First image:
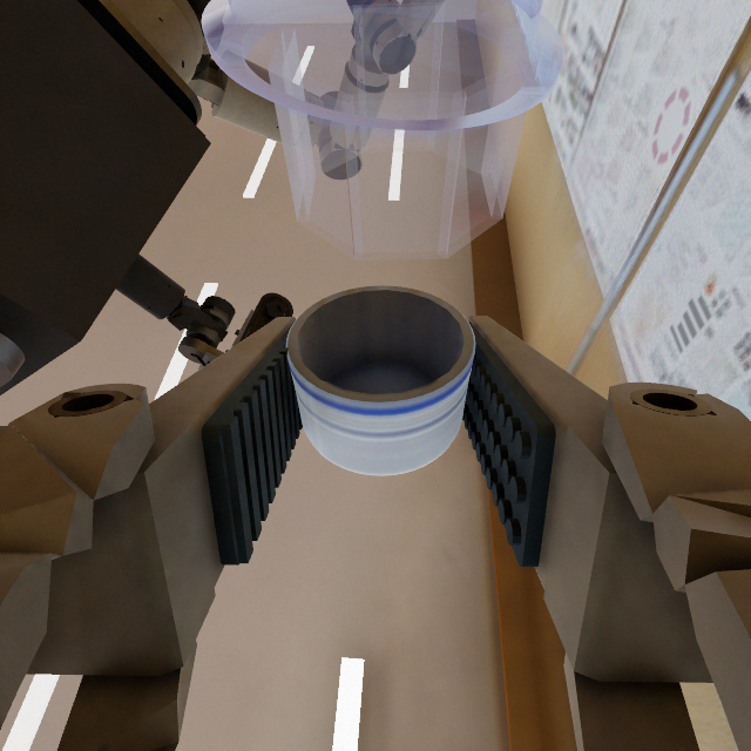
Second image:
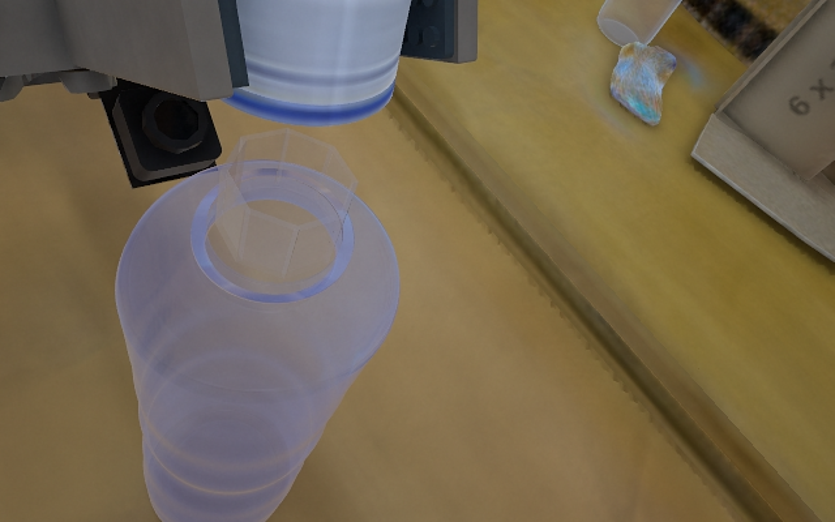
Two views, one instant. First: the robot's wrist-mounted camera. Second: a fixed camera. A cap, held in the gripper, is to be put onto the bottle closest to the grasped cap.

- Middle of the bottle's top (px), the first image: [399, 196]
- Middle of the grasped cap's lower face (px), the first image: [380, 335]
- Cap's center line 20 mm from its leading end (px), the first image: [381, 410]
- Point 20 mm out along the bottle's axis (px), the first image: [397, 302]
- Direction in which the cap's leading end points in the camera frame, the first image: [-0.02, -0.73, -0.68]
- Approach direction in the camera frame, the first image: [-0.03, -0.59, -0.80]
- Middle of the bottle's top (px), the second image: [293, 176]
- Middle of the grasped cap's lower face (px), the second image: [296, 70]
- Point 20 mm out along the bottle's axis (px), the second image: [311, 103]
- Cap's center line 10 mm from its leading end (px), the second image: [301, 12]
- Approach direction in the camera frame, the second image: [-0.33, 0.55, 0.77]
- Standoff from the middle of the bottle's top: 26 mm
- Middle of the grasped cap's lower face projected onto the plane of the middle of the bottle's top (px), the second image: [275, 172]
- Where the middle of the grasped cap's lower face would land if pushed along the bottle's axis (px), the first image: [376, 205]

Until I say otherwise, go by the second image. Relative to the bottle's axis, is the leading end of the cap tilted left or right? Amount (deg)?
Right, 6 degrees

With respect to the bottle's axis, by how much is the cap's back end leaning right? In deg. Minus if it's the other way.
-6

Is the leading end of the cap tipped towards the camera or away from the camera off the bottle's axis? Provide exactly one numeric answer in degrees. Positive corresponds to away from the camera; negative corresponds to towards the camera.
-8

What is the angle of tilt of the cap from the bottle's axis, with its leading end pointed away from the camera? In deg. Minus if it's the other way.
-8

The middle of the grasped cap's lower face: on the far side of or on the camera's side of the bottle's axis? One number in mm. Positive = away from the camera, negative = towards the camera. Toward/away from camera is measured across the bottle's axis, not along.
0
